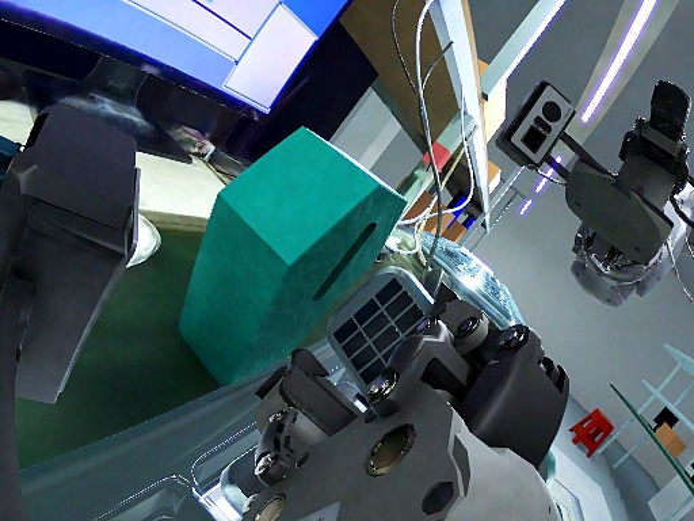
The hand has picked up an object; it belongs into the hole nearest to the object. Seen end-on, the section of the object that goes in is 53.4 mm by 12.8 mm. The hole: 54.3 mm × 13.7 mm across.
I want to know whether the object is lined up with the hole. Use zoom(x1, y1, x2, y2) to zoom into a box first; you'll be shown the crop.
zoom(280, 170, 480, 370)
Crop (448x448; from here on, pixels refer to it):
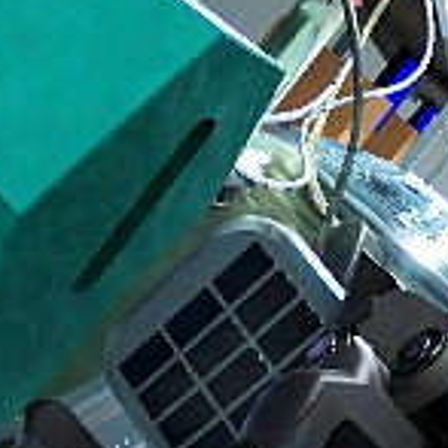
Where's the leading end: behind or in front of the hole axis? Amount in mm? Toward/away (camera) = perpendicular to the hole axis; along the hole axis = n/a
Unclear from this view: probably between 13.0 mm in front and 2.0 mm in front. A closer look or another angle would help.
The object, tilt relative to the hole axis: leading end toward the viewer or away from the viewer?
away
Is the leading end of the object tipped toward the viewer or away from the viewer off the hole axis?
away
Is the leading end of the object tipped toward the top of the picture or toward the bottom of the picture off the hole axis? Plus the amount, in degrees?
up, 10.2°
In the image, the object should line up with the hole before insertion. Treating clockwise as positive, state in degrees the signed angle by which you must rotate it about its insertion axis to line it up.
-3.3°
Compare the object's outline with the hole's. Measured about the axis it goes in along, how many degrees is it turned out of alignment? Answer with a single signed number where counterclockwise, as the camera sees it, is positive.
-3.3 degrees
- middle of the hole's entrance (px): (141, 210)
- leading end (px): (174, 275)
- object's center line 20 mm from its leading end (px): (225, 345)
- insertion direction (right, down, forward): [-0.71, -0.64, 0.29]
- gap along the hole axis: 17.6 mm
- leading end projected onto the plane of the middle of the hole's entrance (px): (119, 224)
